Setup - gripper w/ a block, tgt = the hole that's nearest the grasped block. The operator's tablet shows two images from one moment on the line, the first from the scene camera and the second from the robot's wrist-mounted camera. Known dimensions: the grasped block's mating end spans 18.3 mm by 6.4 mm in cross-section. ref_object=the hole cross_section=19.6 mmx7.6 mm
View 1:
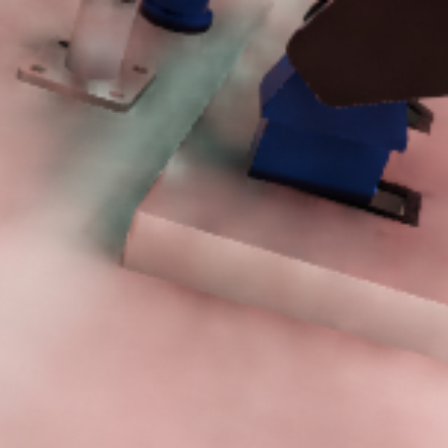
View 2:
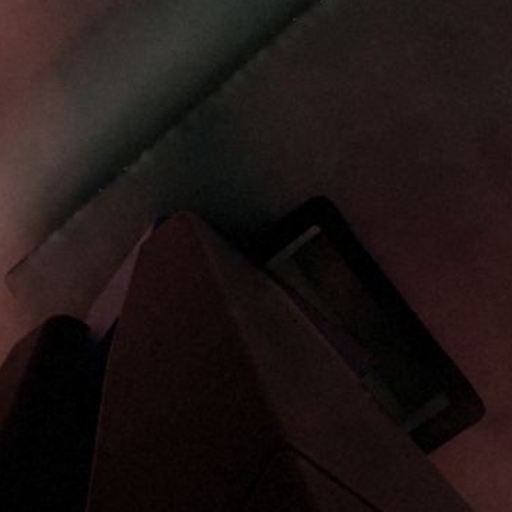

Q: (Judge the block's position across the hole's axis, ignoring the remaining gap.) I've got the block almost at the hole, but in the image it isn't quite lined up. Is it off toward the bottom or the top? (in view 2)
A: top

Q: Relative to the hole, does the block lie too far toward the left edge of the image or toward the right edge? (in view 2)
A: It lies too far toward the left edge.

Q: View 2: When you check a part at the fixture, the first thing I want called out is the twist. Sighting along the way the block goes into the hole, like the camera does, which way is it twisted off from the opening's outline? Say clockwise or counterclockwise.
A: counterclockwise
